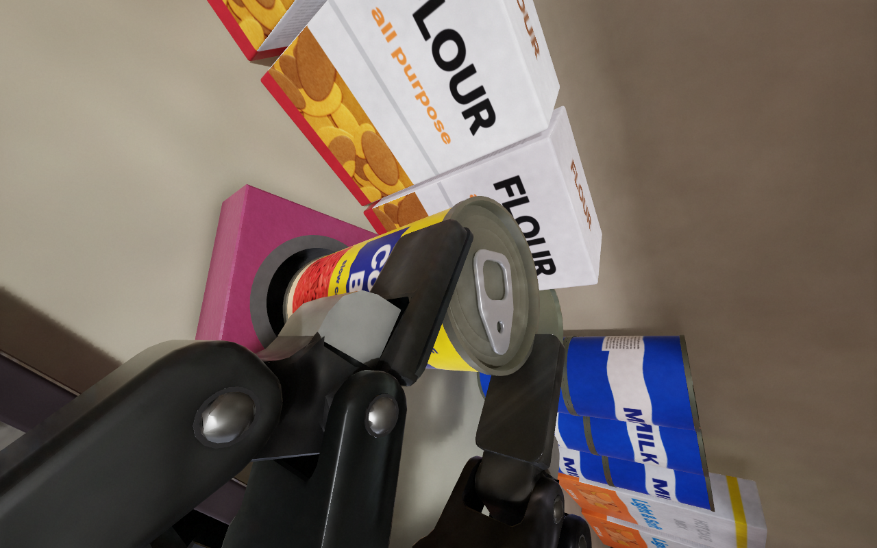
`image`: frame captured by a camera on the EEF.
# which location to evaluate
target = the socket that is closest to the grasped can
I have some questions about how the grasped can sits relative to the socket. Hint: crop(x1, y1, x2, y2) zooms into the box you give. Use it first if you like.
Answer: crop(180, 108, 620, 548)
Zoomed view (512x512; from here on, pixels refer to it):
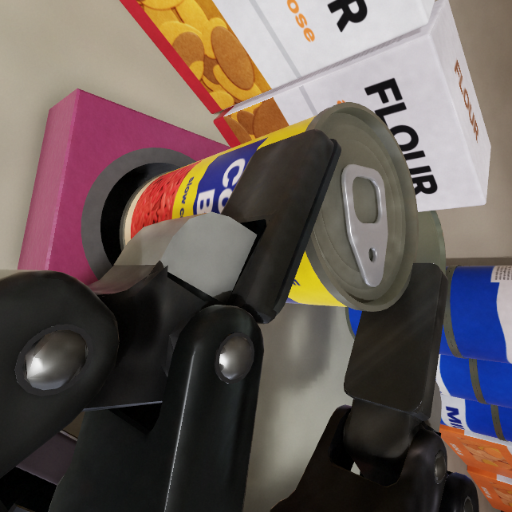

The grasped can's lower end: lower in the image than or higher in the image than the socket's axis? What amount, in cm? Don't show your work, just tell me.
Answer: lower, 0.37 cm

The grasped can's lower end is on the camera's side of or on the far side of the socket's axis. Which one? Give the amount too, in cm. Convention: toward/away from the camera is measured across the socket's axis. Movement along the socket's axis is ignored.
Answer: far side, 0.51 cm

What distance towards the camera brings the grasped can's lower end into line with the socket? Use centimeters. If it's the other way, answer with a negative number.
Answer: 0.51

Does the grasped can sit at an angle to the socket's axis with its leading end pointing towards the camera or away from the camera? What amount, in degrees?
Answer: away, 4°

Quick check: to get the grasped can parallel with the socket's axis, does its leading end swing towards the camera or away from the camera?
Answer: towards

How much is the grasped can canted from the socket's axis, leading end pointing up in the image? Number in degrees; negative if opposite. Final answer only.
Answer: -1

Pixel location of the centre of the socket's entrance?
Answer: (167, 225)

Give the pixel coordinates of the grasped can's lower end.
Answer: (184, 232)

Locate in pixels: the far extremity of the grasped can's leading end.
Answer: (234, 225)

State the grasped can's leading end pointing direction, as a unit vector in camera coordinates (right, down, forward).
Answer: [-0.74, 0.15, 0.66]

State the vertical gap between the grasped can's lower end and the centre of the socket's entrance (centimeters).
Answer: 0.36 cm

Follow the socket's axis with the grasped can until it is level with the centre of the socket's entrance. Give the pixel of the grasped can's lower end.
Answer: (179, 233)

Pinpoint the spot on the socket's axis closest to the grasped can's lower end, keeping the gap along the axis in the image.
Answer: (172, 225)

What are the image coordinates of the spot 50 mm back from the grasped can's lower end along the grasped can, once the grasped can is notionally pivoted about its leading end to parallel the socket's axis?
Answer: (271, 222)
